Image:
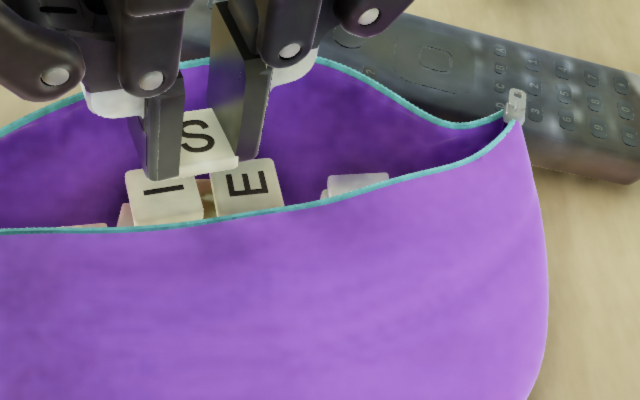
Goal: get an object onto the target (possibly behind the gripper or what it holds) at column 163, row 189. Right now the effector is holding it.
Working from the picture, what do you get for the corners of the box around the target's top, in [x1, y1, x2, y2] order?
[123, 159, 205, 223]

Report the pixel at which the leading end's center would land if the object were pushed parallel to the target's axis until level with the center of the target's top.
(194, 187)

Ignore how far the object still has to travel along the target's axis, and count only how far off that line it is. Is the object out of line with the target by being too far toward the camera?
No

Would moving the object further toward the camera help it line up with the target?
Yes

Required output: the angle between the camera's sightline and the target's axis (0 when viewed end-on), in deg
38°

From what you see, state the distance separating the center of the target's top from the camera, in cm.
21.0 cm

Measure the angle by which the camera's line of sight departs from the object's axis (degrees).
42°

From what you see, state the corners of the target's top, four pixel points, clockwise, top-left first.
(123, 169), (190, 159), (205, 211), (134, 223)

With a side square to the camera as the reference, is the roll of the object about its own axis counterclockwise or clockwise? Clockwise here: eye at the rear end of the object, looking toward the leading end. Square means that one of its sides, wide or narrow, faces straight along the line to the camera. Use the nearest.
Counterclockwise

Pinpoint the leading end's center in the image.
(194, 148)

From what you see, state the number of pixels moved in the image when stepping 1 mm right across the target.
3.7

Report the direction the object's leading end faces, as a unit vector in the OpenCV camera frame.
[-0.14, 0.61, 0.78]

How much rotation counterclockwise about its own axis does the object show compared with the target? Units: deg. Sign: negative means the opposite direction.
1

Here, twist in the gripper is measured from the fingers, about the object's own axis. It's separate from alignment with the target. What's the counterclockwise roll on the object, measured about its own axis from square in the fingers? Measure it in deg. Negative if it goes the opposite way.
-5

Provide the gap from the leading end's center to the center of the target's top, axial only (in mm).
17 mm

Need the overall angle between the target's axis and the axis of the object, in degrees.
0°
